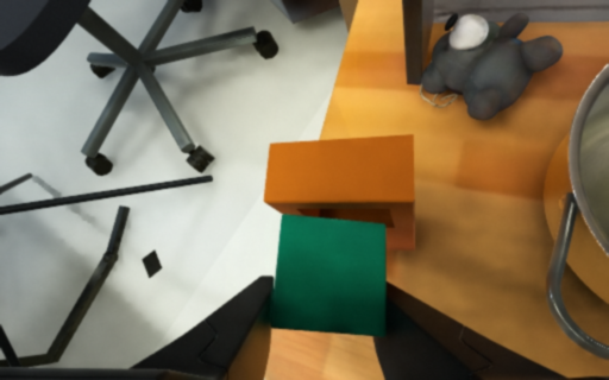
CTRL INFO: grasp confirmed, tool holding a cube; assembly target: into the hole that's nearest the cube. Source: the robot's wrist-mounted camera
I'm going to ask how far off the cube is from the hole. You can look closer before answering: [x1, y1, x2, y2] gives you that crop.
[200, 80, 500, 380]
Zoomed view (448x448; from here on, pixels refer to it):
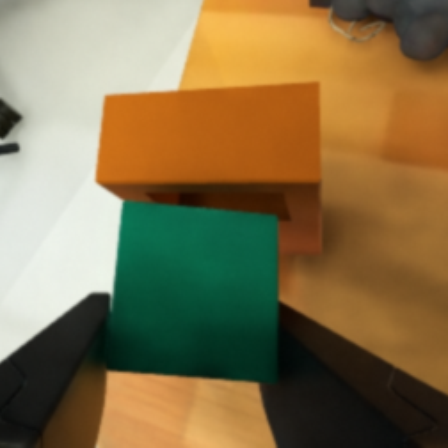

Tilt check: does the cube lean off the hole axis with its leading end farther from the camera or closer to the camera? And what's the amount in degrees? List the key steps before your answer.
If it were straight, the cube would be seen about 80° from end-on
It's seen about 77° from end-on
Its tail end leans 80 - 77 = 3° closer to the camera, so its leading end points farther from the camera
Final answer: Farther, 3°

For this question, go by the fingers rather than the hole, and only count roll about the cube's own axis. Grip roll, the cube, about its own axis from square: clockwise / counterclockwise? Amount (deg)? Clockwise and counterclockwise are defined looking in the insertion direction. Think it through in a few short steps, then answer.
Across its leading end, its midline runs from (120, 217) to (257, 230)
Square in the fingers, that would run from (120, 217) to (258, 229)
So it's rolled about 2° clockwise
Final answer: Clockwise, 2°

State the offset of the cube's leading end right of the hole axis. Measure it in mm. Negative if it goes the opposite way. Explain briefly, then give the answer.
Leading end at (189, 223), hole at (222, 207)
Gap along the axis ≈ 7.3 mm
Pushed straight in, it lands at (191, 190)
Its miss has a component of 31.7 px left
Scale that way ≈ 4.39 px/mm
Offset = 31.7 / 4.39 = 7.2 mm
Final answer: -7.2

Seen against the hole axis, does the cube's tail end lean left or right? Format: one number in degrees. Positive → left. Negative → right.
0

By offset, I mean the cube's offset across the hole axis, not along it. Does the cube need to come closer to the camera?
No.

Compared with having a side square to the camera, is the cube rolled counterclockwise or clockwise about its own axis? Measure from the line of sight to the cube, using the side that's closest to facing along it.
Clockwise

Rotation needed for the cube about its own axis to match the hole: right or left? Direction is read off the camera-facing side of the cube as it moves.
Left
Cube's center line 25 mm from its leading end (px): (182, 349)
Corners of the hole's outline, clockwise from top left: (143, 192), (283, 192), (291, 221), (177, 219)
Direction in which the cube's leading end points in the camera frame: [0.08, -0.94, 0.33]
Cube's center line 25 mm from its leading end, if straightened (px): (182, 348)
